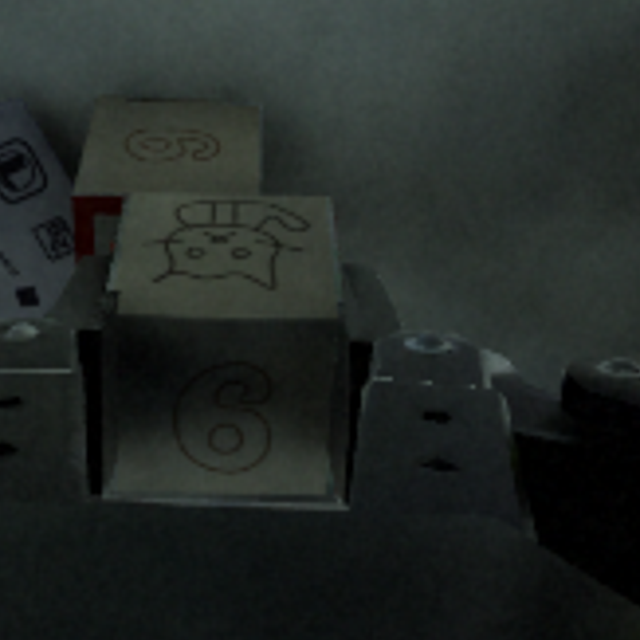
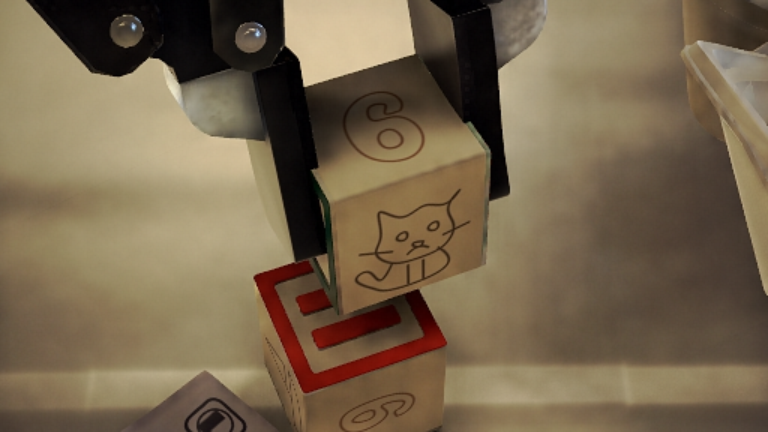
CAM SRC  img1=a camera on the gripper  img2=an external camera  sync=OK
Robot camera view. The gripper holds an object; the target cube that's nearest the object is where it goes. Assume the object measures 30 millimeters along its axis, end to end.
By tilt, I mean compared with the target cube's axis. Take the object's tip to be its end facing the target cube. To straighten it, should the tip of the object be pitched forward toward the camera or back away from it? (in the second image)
The tip should be pitched back away from the camera.
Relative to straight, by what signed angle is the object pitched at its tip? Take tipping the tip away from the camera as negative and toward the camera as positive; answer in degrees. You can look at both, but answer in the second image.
+4°
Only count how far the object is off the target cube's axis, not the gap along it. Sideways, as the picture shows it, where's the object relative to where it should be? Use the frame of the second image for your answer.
Too far right
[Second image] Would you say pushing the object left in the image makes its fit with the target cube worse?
No
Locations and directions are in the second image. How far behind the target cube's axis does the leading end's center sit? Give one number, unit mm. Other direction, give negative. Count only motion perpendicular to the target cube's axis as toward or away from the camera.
9.9
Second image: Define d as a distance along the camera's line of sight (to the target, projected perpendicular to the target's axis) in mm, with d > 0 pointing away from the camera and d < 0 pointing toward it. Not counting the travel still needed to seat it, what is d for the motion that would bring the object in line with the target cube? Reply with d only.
-9.9
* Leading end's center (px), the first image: x=227, y=278
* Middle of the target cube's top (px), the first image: x=166, y=275
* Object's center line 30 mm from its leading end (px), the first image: x=222, y=410
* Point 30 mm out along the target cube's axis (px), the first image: x=150, y=409
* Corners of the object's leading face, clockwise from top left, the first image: x=124, y=191, x=332, y=194, x=322, y=358, x=131, y=355
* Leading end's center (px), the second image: x=382, y=238
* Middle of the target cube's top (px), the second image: x=348, y=308
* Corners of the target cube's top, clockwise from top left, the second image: x=251, y=274, x=389, y=230, x=449, y=344, x=303, y=394
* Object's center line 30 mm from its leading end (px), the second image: x=377, y=122
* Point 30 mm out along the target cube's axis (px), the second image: x=343, y=208
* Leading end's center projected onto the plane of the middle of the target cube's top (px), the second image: x=382, y=266
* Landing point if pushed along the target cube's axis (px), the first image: x=229, y=243
